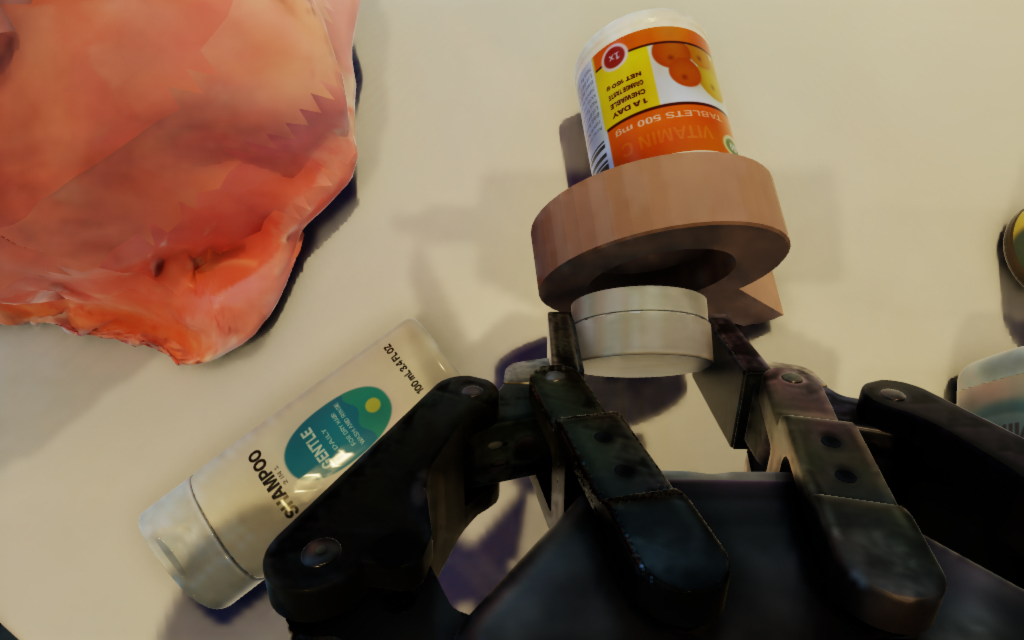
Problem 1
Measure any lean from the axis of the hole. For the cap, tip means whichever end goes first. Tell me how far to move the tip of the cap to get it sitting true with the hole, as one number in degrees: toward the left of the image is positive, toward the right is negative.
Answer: 8°
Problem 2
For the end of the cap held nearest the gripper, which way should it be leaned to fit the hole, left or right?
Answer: right
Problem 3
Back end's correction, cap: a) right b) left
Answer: a
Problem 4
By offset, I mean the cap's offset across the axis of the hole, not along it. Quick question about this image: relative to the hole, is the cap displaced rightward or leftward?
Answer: It's displaced leftward.
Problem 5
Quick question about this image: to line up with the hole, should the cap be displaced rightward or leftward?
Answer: It should be displaced rightward.
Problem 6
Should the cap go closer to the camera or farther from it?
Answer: Farther
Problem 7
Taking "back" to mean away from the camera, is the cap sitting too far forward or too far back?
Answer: too far forward
